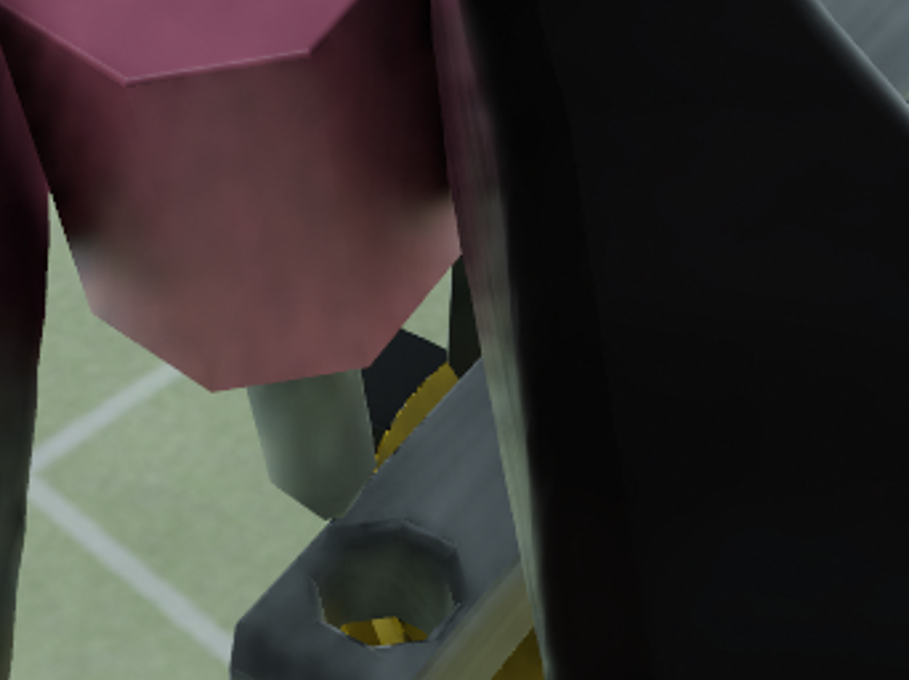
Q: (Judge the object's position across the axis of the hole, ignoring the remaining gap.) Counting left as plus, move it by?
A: -3 mm

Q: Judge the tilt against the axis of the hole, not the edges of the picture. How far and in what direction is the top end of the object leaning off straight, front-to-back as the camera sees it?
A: 18° toward the camera

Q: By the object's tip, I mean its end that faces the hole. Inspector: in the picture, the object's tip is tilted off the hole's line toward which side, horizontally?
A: Right

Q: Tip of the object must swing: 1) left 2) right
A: 1

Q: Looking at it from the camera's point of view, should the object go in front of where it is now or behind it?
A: front

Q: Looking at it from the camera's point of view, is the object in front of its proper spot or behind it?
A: behind
